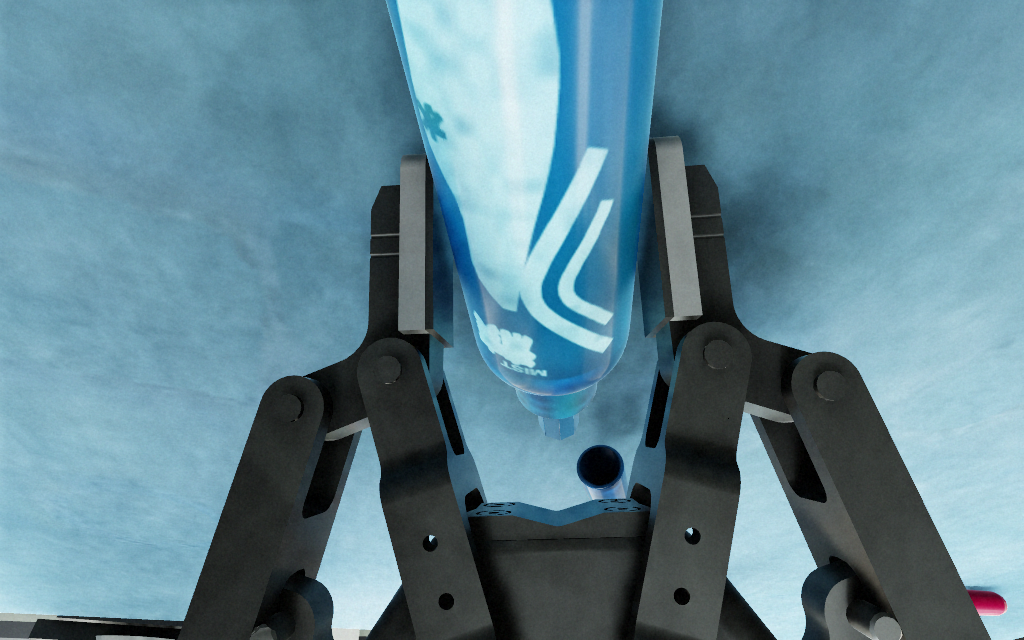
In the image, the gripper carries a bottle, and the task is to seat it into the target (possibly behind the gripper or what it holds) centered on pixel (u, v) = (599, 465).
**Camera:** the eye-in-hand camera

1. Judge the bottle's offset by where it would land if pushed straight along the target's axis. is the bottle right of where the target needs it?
no

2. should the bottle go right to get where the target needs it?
yes

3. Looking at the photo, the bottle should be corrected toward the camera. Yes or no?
Yes

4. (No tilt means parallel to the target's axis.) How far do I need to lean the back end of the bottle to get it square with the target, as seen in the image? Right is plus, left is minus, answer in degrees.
-9°

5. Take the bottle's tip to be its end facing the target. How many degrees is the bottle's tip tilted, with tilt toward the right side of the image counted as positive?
-9°

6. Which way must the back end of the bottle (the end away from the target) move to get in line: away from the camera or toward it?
Away from the camera

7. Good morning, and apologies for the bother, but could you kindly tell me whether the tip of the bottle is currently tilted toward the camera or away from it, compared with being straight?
Away
